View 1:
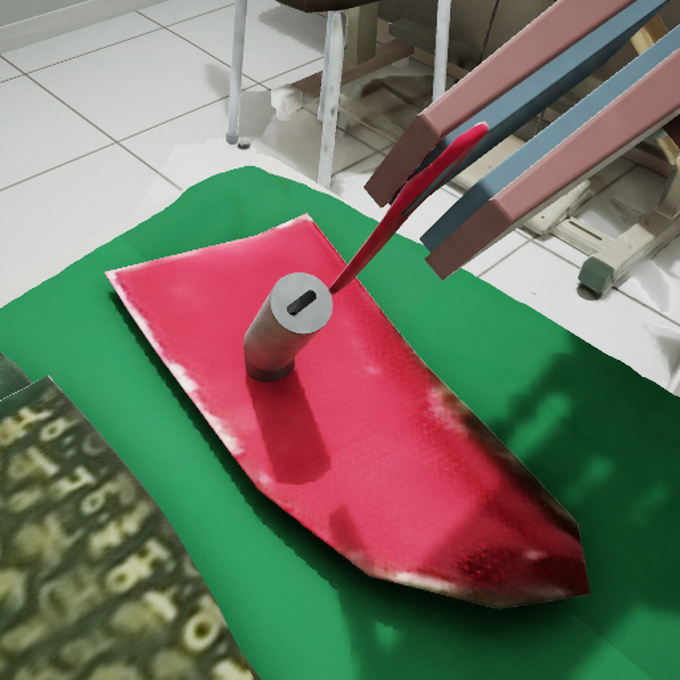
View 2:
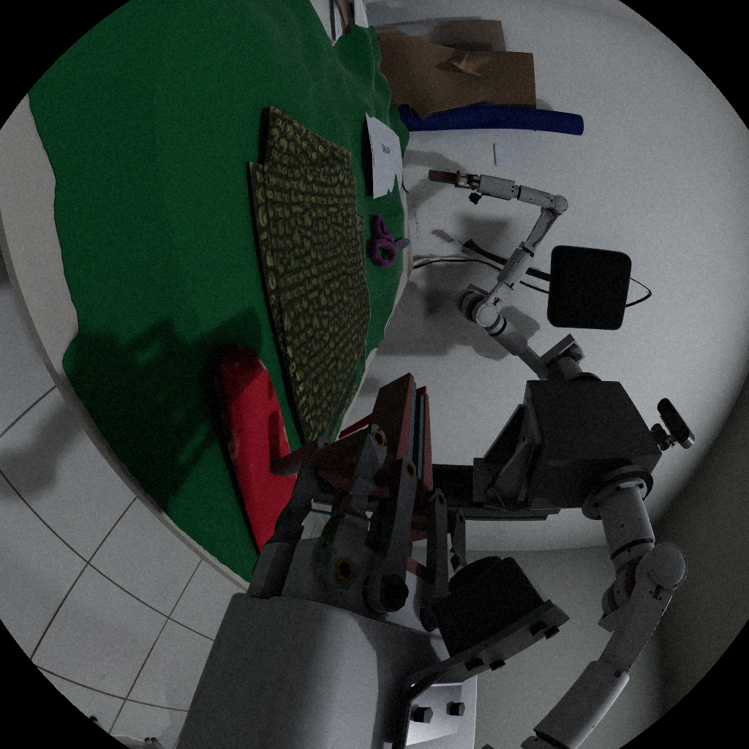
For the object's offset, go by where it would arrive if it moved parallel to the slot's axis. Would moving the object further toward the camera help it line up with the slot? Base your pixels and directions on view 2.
No
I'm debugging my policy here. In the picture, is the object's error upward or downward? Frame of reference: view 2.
Upward
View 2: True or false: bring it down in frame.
True
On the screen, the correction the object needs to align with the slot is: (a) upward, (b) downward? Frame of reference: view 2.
(b) downward
